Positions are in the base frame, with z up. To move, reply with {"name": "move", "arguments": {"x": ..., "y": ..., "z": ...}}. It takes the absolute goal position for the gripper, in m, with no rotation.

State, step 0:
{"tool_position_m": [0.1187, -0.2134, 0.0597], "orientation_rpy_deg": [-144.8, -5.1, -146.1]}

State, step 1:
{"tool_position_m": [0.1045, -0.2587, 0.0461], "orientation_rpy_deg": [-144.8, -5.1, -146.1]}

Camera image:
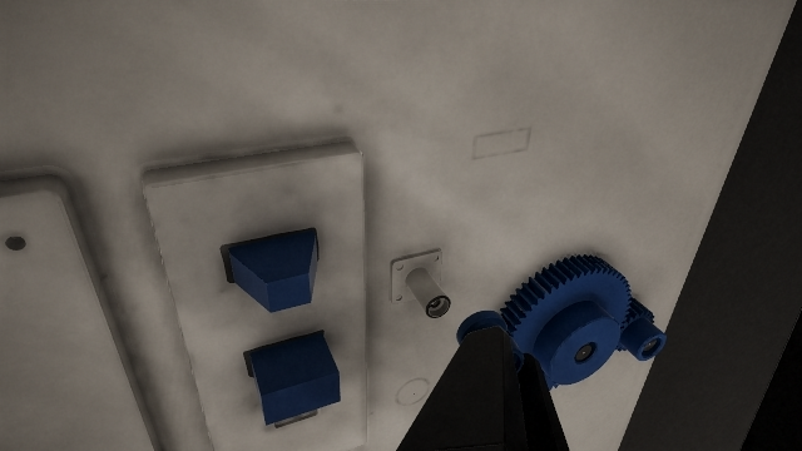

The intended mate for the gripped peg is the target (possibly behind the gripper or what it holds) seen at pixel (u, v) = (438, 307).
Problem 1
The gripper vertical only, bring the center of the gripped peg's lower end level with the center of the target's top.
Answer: {"name": "move", "arguments": {"x": 0.1045, "y": -0.2587, "z": 0.0324}}

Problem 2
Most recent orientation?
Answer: [-144.8, -5.1, -146.1]

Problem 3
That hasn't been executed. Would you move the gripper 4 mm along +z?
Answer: {"name": "move", "arguments": {"x": 0.1045, "y": -0.2587, "z": 0.0501}}
